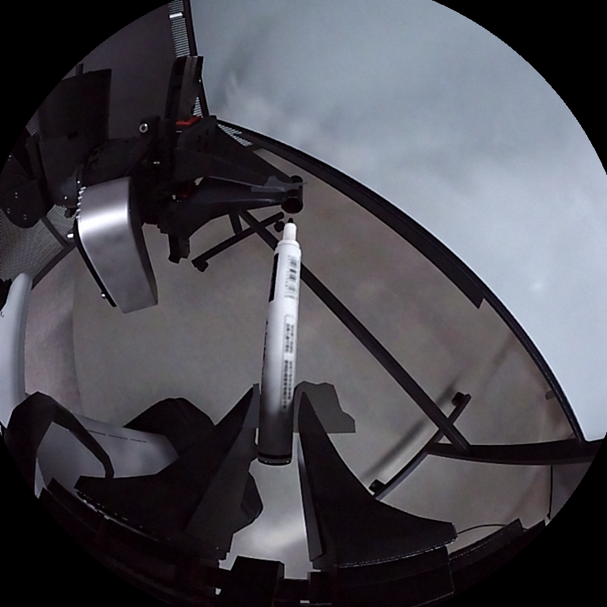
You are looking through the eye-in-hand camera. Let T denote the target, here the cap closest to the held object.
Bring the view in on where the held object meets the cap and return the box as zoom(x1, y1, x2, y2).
zoom(260, 160, 360, 260)
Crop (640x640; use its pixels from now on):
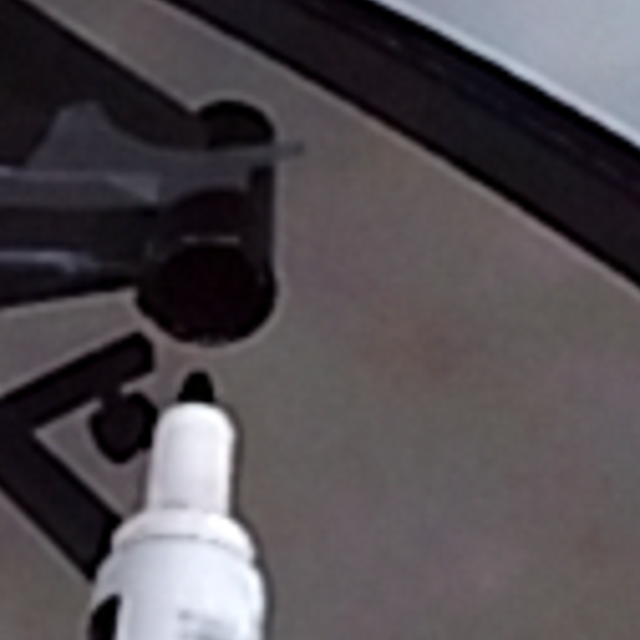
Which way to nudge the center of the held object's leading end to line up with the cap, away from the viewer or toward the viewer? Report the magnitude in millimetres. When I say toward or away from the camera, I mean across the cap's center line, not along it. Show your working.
Leading end at x=199, y=373, cap at x=207, y=292
Gap along the axis ≈ 10.3 mm
Pushed straight in, it lands at x=206, y=317
Its miss has a component of 25.0 px away from the viewer
Scale that way ≈ 7.78 px/mm
Offset = 25.0 / 7.78 = 3.2 mm
Final answer: 3.2 mm toward
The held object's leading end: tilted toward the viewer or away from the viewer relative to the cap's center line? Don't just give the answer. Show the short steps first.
If it were straight, the held object would be seen about 36° from end-on
It's seen about 46° from end-on
Its back end leans 46 - 36 = 10° away from the viewer, so its leading end points toward the viewer
Final answer: Toward
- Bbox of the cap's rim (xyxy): [150, 245, 264, 337]
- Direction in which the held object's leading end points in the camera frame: [0.04, -0.92, 0.39]
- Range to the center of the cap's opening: 15.5 cm
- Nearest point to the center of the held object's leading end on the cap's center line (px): x=200, y=347
